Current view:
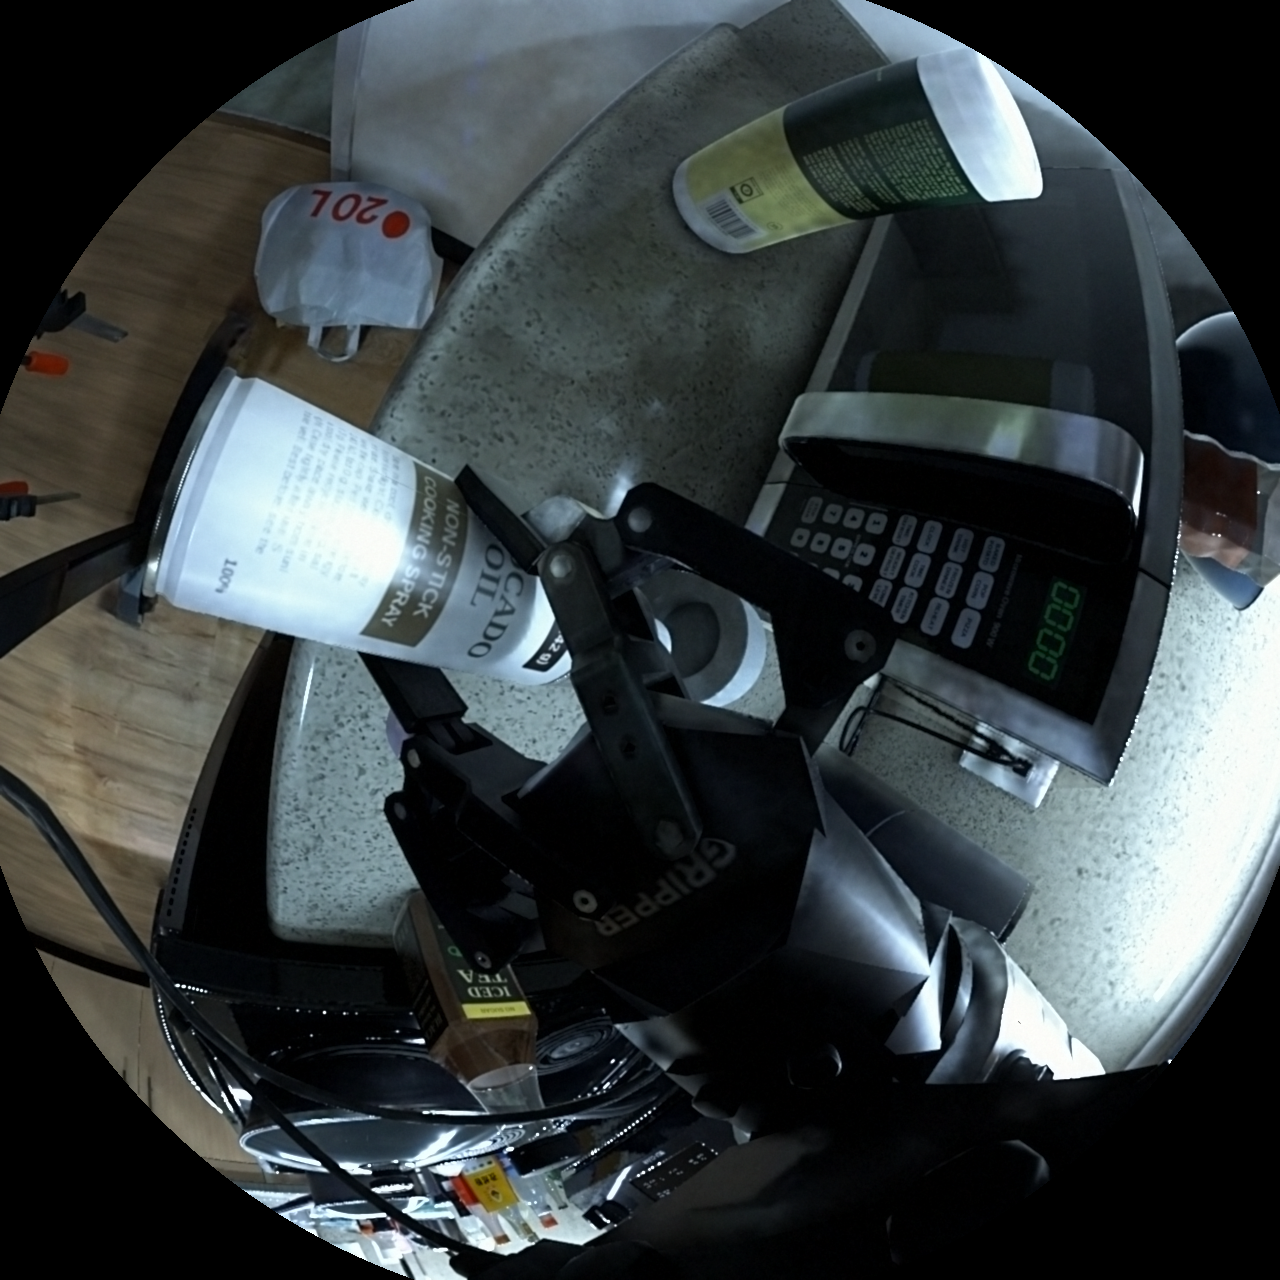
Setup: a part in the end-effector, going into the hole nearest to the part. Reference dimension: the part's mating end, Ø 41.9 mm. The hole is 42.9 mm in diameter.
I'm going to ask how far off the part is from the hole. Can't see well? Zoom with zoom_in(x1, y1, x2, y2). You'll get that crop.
zoom_in(340, 380, 760, 800)
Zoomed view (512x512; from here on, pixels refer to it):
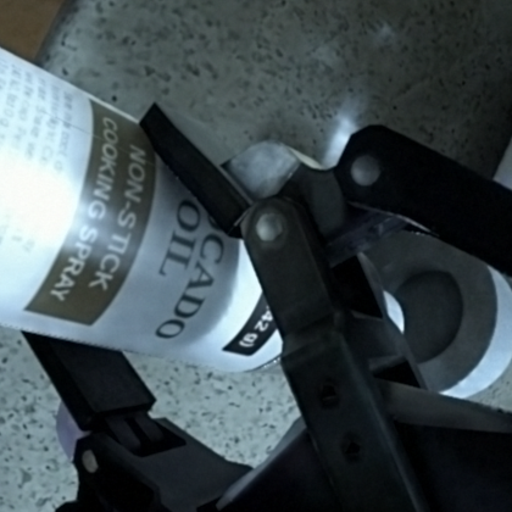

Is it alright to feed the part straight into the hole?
No. Tilt the part's tail end 7° toward the viewer, pivoting on its leading end. Shift the part 11.9 mm toward the top of the picture and 11.9 mm toward the viewer. Then push it straight in.

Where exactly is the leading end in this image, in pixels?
(370, 327)

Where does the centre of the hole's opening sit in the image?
(410, 310)

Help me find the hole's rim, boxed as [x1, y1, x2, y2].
[360, 256, 463, 364]

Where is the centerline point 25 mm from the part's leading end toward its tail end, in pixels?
(334, 315)

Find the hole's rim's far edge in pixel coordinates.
(364, 294)

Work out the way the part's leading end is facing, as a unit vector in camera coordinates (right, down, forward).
[0.51, 0.20, 0.84]

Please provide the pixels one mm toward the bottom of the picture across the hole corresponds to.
2.6

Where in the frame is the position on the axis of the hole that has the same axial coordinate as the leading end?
(406, 308)

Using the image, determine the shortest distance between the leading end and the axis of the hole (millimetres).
16.8 mm
